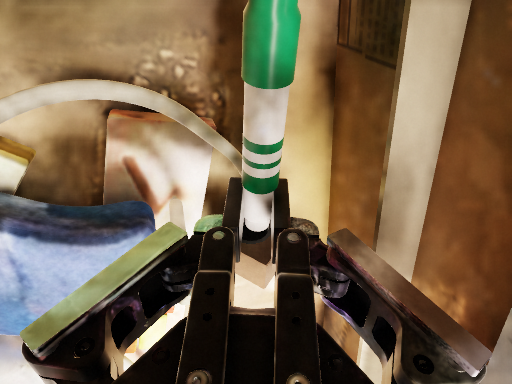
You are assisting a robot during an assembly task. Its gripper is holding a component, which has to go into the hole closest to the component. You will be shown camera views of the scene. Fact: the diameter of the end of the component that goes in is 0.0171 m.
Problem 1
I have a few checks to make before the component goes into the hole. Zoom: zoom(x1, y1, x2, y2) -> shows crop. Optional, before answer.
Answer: zoom(200, 140, 340, 280)
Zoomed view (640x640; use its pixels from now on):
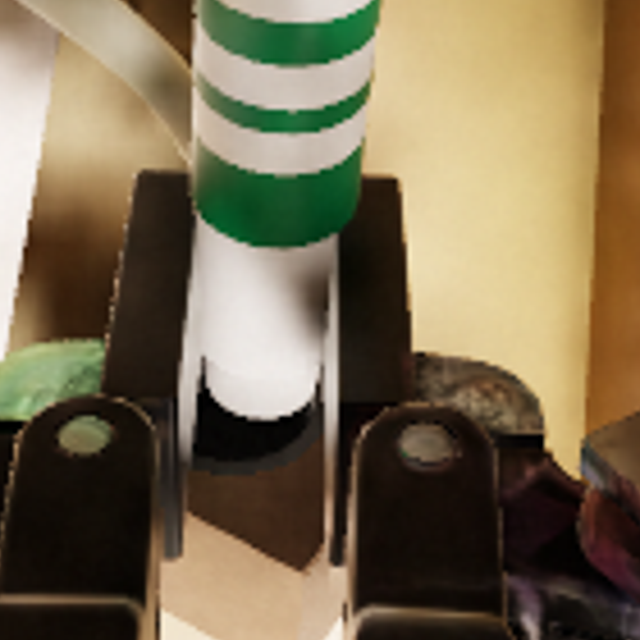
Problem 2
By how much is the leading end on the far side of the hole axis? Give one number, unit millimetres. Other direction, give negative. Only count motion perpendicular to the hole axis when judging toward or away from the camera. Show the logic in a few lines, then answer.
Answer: Leading end at [261, 374], hole at [233, 395]
Gap along the axis ≈ 1.9 mm
Pushed straight in, it lands at [260, 385]
Its miss has a component of 11.3 px further from the camera
Scale that way ≈ 6.61 px/mm
Offset = 11.3 / 6.61 = 1.7 mm
=> 1.7
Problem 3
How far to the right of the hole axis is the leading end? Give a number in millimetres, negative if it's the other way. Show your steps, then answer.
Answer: Leading end at [261, 374], hole at [233, 395]
Gap along the axis ≈ 1.9 mm
Pushed straight in, it lands at [260, 385]
Its miss has a component of 26.6 px to the right
Scale that way ≈ 8.6 px/mm
Offset = 26.6 / 8.6 = 3.1 mm
=> 3.1
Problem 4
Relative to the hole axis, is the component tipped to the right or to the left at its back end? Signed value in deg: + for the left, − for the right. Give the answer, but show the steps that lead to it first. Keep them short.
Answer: Leading end at [261, 374]
30 mm back along its center line: [274, 183]
If it were straight, that would be at [269, 184]
The difference has a component of 5.6 px to the right
At about 9.69 px/mm, that's 5.6 / 9.69 = 0.6 mm
Its back end leans asin(0.6 / 30) = 1° that way, so its leading end points to the left
=> -1
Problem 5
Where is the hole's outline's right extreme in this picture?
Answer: [316, 398]
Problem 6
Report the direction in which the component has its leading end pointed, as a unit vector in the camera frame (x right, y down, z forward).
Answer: [-0.05, 0.72, 0.70]
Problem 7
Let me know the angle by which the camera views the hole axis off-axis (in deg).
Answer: 40
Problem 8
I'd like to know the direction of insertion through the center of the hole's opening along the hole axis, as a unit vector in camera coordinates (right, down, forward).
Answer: [-0.03, 0.71, 0.70]
